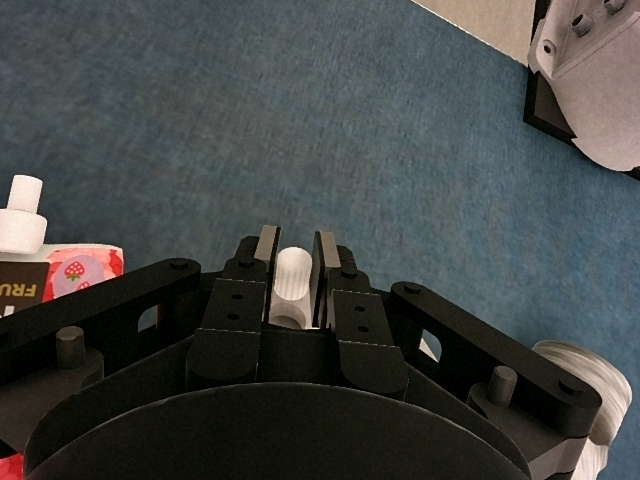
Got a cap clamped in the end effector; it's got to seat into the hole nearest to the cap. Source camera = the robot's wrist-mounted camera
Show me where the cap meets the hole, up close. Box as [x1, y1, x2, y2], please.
[240, 220, 370, 350]
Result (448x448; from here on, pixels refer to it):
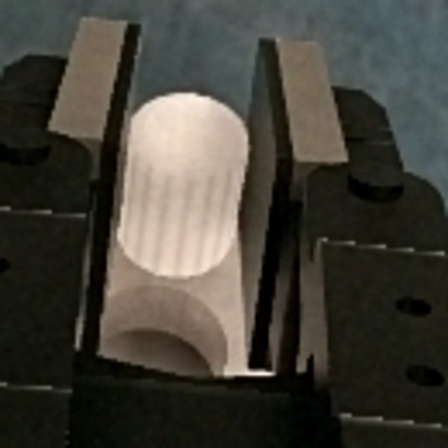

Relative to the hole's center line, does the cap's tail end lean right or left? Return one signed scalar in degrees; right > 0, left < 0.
-1

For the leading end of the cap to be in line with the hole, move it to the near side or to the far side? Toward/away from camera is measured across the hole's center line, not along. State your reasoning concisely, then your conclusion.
Leading end at (173, 238), hole at (155, 347)
Gap along the axis ≈ 19.0 mm
Pushed straight in, it lands at (158, 321)
Its miss has a component of 26.3 px to the far side
Scale that way ≈ 6.92 px/mm
Offset = 26.3 / 6.92 = 3.8 mm
Final answer: Near side

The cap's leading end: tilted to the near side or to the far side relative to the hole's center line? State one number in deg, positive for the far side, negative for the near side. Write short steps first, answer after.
If it were straight, the cap would be seen about 34° from end-on
It's seen about 41° from end-on
Its tail end leans 41 - 34 = 7° to the far side, so its leading end points to the near side
Final answer: -7

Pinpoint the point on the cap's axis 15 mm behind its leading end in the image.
(186, 150)

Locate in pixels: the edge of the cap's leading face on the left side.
(116, 229)

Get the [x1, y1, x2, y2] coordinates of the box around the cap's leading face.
[116, 195, 230, 283]

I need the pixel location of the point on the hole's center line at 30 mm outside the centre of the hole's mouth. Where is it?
(180, 211)

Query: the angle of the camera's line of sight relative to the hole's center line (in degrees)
30 degrees

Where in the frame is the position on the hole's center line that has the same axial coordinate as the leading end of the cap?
(170, 265)
